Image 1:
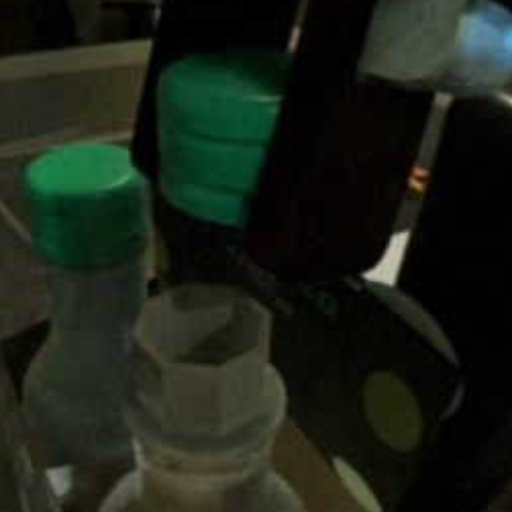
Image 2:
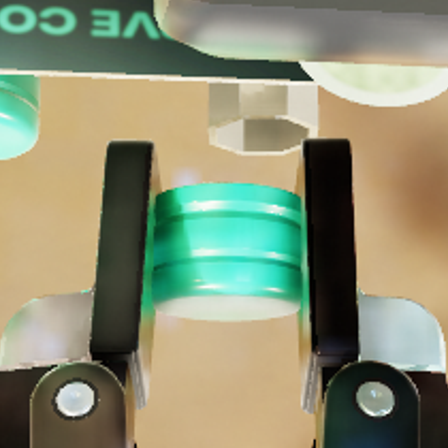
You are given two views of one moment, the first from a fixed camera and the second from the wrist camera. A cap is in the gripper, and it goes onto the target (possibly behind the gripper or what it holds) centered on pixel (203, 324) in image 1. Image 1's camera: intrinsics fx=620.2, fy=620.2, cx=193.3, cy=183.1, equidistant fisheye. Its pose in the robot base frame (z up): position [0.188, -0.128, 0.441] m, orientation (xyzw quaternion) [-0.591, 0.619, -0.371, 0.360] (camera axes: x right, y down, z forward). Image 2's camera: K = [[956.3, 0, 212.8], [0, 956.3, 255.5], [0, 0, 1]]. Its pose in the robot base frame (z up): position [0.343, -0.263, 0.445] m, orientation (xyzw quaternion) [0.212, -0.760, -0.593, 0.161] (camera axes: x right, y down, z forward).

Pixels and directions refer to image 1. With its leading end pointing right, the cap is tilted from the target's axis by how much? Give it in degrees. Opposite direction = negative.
1
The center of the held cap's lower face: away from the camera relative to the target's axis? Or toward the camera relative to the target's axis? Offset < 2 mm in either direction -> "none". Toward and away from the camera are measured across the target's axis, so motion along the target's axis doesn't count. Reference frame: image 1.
Away
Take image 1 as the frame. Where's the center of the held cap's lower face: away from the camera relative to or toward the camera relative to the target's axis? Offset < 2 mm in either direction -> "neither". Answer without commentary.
Away
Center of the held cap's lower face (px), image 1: [248, 181]
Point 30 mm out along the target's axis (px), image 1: [203, 127]
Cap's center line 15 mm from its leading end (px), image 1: [250, 82]
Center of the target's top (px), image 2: [262, 136]
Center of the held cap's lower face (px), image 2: [227, 205]
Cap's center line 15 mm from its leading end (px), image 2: [226, 298]
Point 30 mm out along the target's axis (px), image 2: [264, 303]
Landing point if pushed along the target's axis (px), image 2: [227, 108]
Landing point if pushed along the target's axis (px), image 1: [244, 274]
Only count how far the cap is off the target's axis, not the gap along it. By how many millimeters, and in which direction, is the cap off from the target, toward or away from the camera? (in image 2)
12 mm toward the camera
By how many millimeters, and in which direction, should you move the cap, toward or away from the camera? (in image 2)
12 mm away from the camera
